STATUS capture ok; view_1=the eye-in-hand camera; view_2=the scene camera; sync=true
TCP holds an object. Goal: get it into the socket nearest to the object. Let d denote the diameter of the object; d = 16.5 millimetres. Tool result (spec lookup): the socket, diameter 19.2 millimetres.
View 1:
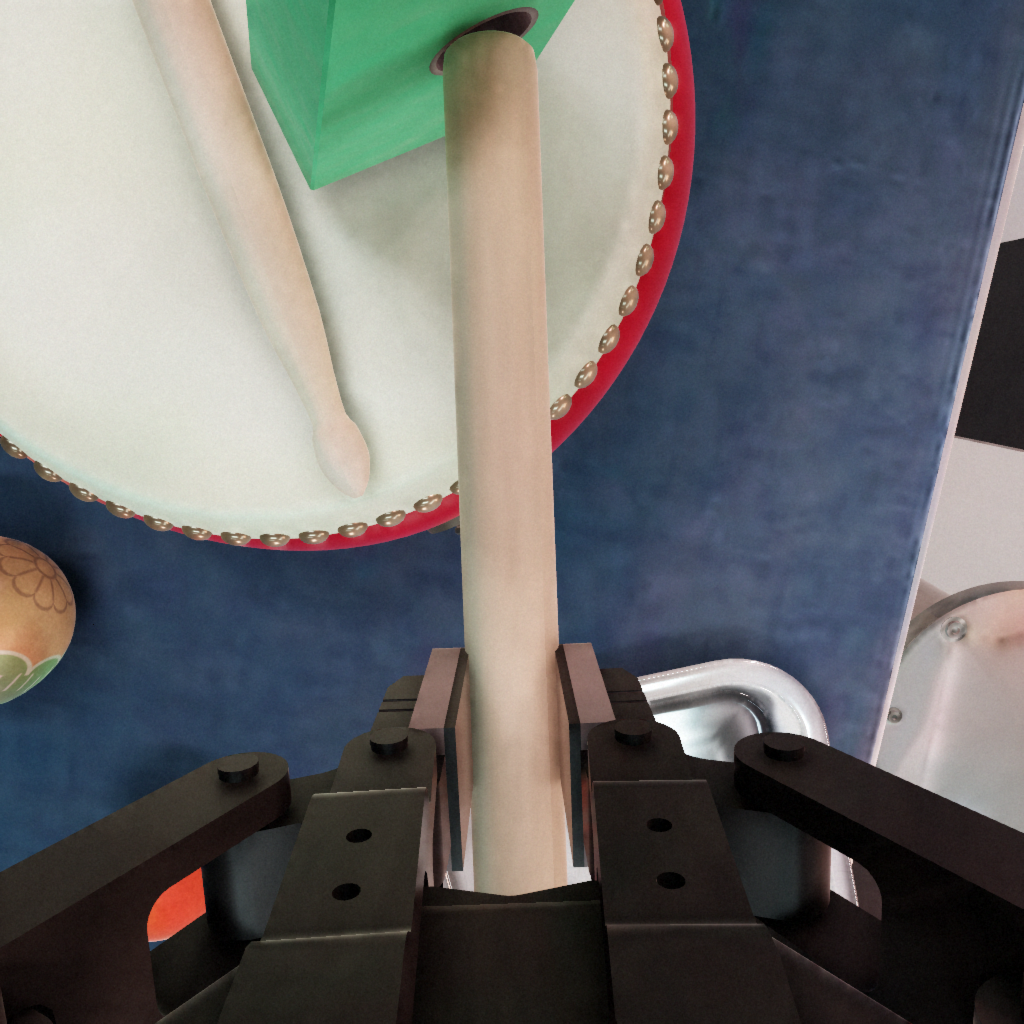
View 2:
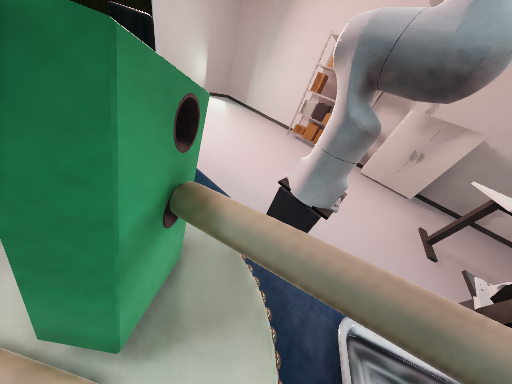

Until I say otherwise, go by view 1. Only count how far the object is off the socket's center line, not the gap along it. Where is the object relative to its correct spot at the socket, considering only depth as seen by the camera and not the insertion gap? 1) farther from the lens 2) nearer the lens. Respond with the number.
2
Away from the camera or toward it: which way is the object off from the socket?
toward
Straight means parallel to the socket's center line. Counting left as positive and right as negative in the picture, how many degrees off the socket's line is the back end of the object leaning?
21°
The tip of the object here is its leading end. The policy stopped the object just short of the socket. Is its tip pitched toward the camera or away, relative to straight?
Its tip is pitched away from the camera.
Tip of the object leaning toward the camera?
No
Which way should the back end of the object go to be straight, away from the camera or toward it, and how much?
Away from the camera, 13 degrees.
